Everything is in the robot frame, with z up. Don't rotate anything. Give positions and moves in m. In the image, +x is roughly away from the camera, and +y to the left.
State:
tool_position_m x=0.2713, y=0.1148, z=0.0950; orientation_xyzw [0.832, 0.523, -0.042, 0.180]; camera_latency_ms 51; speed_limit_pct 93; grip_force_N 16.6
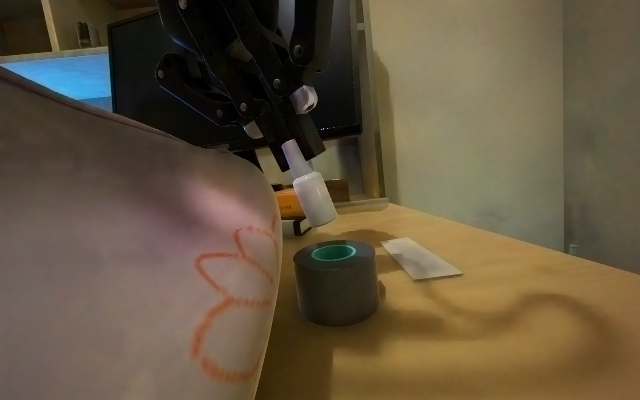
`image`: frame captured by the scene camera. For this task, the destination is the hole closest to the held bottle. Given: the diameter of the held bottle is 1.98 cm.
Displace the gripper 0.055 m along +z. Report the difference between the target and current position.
x=0.0000, y=0.0000, z=0.0550
